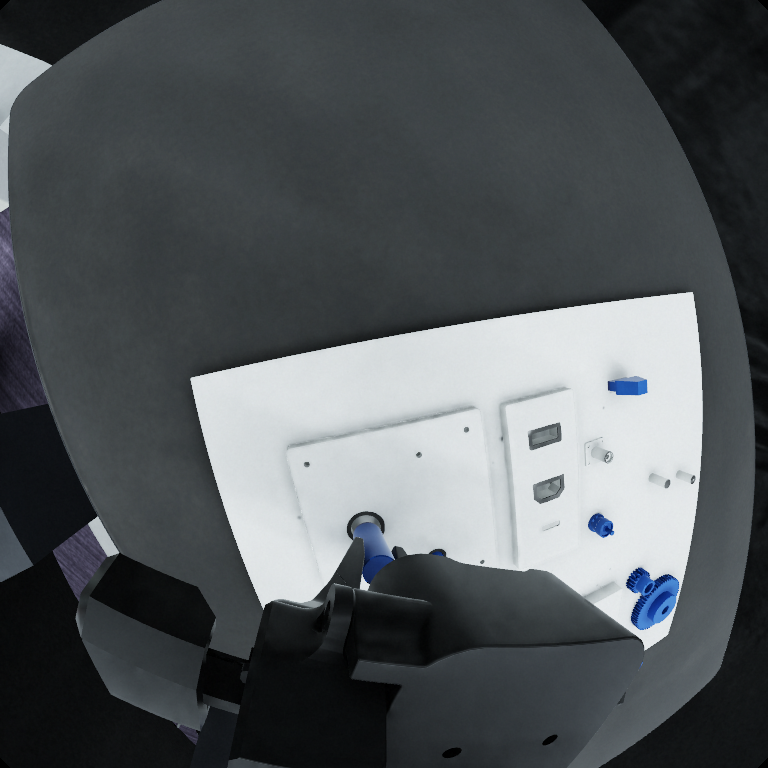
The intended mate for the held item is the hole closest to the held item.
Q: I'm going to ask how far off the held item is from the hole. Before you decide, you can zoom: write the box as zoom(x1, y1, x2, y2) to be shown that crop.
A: zoom(300, 510, 440, 650)
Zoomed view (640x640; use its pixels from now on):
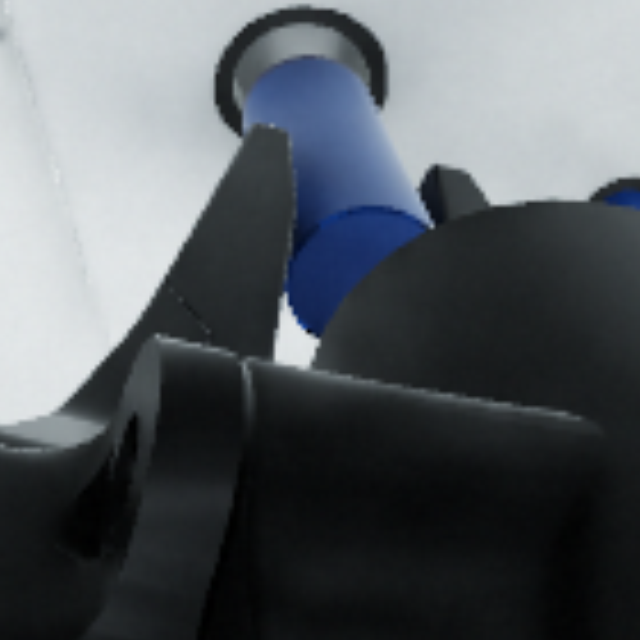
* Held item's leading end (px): (307, 114)
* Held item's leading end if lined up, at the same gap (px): (303, 98)
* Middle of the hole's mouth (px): (301, 84)
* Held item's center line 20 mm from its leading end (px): (328, 171)
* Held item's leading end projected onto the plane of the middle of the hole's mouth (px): (304, 100)
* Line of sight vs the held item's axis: 21 degrees
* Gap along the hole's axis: 0.004 m
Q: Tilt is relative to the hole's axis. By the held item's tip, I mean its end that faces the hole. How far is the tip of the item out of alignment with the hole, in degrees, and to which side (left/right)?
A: 3 degrees, left
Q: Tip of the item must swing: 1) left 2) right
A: 2
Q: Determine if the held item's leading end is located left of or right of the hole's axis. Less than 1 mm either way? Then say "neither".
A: neither
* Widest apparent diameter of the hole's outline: 137 px
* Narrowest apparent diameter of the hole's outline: 117 px
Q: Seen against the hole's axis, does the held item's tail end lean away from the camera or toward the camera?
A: Toward
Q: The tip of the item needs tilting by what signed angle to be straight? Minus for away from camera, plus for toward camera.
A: +8°
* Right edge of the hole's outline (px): (368, 72)
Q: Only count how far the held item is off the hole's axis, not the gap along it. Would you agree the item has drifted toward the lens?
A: No
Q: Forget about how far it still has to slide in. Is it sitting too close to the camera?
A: No
